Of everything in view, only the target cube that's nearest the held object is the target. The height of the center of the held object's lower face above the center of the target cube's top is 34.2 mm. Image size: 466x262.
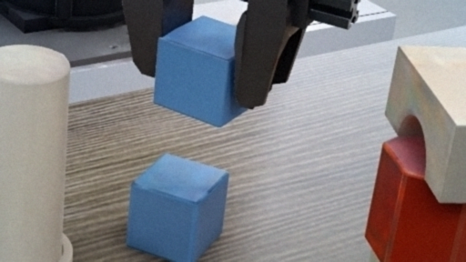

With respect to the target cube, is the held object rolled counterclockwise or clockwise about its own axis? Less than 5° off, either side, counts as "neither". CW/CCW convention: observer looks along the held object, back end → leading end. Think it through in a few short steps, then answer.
Across its leading end, its midline runs from (174, 90) to (241, 115)
Matched to the target cube, that would run from (171, 92) to (243, 113)
So it's rolled about 8° clockwise
Final answer: clockwise
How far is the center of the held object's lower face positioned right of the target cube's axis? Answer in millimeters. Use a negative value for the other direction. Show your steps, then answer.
Leading end at (207, 102), target cube at (181, 177)
Gap along the axis ≈ 34.2 mm
Pushed straight on, it lands at (198, 182)
Its miss has a component of 17.9 px right
Scale that way ≈ 2.59 px/mm
Offset = 17.9 / 2.59 = 6.9 mm
Final answer: 6.9
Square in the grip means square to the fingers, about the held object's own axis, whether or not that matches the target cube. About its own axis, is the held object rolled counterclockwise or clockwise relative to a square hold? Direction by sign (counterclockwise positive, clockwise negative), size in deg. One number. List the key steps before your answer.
Across its leading end, its midline runs from (174, 90) to (241, 115)
Square in the fingers, that would run from (172, 92) to (243, 113)
So it's rolled about 7° clockwise
Final answer: -7
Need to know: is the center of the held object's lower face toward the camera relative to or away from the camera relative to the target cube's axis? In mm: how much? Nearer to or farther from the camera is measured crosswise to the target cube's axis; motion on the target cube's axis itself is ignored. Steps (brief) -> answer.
Leading end at (207, 102), target cube at (181, 177)
Gap along the axis ≈ 34.2 mm
Pushed straight on, it lands at (198, 182)
Its miss has a component of 3.3 px toward the camera
Scale that way ≈ 1.28 px/mm
Offset = 3.3 / 1.28 = 2.6 mm
Final answer: toward, 2.6 mm
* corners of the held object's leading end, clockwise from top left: (151, 103), (196, 78), (261, 102), (219, 129)
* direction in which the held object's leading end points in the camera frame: [-0.11, 0.88, 0.47]
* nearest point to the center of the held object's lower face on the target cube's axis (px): (189, 97)
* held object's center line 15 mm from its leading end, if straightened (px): (211, 66)
